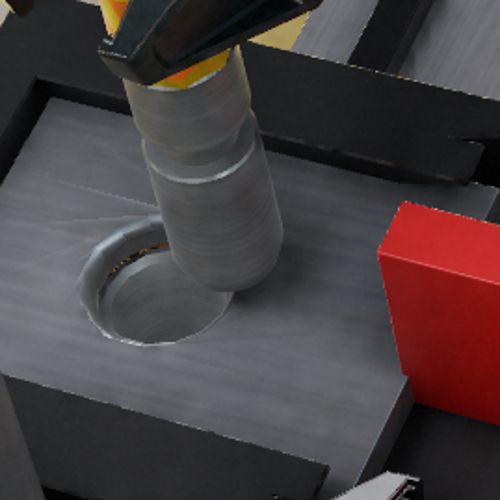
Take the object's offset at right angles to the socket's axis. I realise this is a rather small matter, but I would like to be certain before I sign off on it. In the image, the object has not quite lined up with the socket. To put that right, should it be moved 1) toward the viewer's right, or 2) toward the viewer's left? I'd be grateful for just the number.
2
